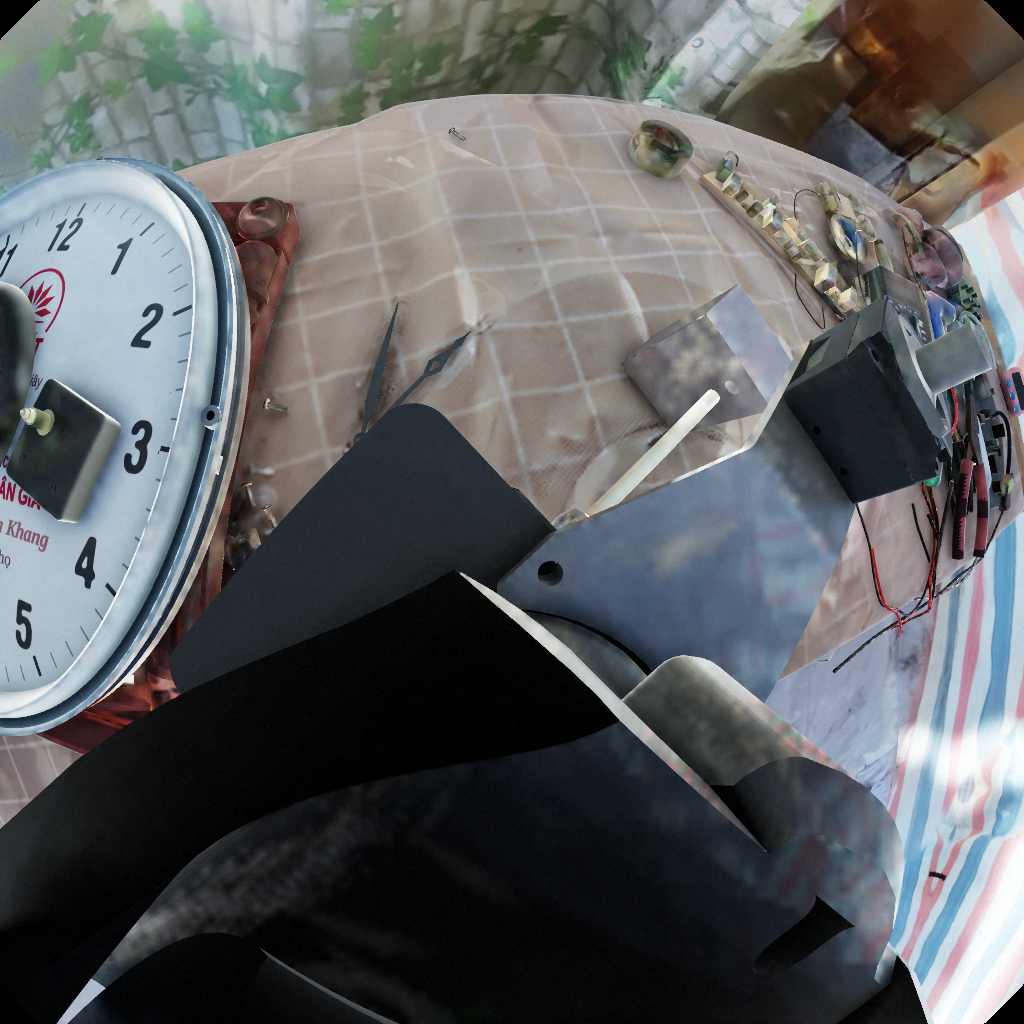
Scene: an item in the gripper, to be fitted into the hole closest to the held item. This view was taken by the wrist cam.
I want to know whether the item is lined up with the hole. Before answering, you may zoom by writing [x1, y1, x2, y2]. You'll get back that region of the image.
[670, 350, 770, 450]
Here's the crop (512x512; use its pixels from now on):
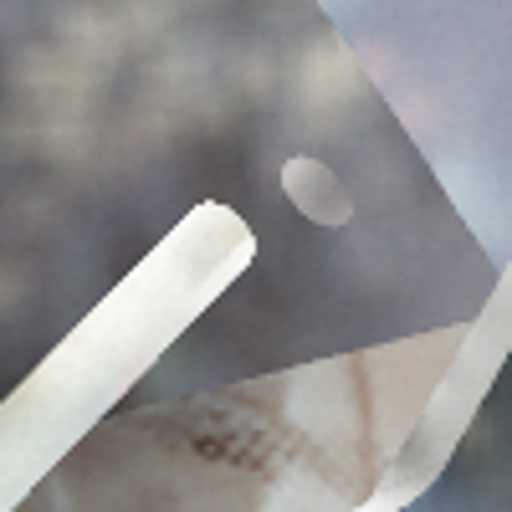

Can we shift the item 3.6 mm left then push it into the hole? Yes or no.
No. That move goes the wrong way. Move the item 3.6 mm right. Then guide it straight in.
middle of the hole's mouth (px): (316, 192)
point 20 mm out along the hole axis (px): (197, 326)
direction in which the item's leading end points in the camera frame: [0.70, -0.68, 0.21]

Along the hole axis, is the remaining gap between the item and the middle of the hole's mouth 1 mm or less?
no
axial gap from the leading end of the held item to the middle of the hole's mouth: 10.8 mm
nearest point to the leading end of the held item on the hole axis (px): (254, 262)
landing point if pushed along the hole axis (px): (286, 163)
